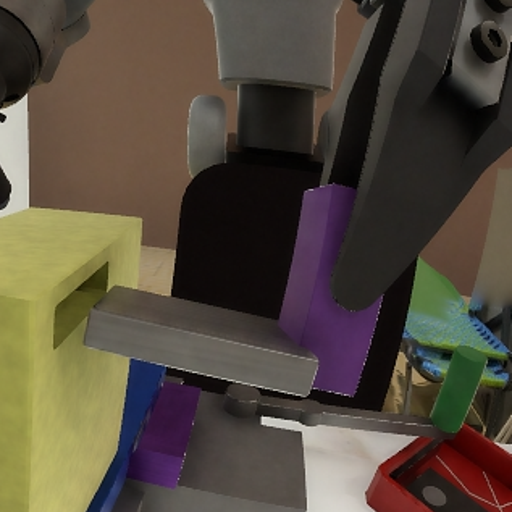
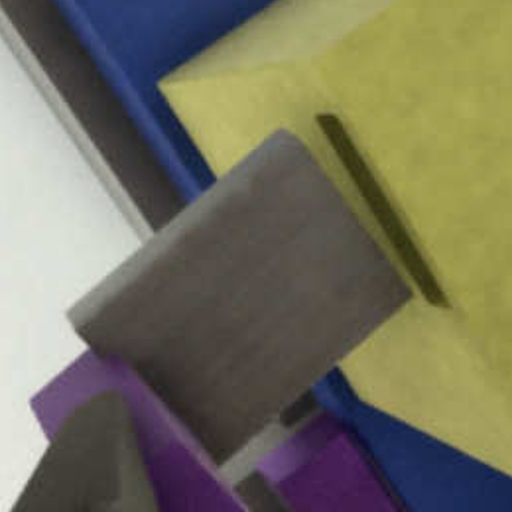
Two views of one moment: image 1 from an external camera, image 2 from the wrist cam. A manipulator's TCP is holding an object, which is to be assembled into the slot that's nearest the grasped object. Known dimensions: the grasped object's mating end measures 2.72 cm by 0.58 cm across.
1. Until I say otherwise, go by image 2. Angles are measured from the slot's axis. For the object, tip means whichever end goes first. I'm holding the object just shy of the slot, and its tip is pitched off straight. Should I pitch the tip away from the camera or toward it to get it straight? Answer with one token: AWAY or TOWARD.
AWAY
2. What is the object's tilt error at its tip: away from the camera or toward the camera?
The tip is off by 7.4° toward the camera.
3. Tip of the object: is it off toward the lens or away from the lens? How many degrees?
Toward the lens, 7.4°
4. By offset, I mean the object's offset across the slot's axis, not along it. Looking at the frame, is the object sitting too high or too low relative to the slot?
Too high
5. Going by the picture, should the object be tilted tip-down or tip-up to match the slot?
tip-down
